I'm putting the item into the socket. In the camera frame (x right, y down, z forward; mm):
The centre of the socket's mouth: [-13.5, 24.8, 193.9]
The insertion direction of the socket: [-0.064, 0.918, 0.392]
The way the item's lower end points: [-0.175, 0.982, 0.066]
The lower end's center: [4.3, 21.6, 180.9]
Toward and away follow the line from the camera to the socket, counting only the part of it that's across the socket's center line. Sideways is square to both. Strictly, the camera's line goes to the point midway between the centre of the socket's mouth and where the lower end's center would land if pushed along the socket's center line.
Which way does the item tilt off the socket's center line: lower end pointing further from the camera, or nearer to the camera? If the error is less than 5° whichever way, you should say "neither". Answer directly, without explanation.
Nearer
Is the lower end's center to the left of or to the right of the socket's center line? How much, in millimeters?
17.3 mm right
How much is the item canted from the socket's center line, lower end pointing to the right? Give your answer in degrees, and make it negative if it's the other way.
-6.4
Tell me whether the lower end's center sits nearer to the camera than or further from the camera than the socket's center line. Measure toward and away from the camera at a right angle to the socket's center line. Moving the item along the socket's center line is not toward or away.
Nearer
